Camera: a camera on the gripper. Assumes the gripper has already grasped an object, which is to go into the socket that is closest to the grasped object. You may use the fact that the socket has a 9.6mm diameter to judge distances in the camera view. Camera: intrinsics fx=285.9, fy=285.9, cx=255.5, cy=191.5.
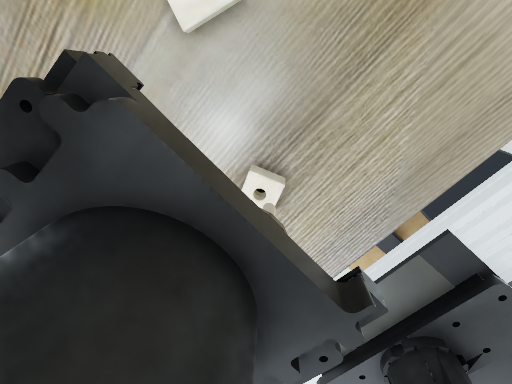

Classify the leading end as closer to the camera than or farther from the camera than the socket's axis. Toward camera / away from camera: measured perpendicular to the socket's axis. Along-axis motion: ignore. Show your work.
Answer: Leading end at [269, 208], socket at [259, 194]
Gap along the axis ≈ 23.9 mm
Pushed straight in, it lands at [271, 194]
Its miss has a component of 2.8 px closer to the camera
Scale that way ≈ 1.21 px/mm
Offset = 2.8 / 1.21 = 2.3 mm
Final answer: Closer
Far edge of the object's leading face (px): [267, 214]
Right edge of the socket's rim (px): [265, 196]
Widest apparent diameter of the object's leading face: 13 px
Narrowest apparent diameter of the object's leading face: 12 px
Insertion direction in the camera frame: [0.12, -0.39, 0.91]
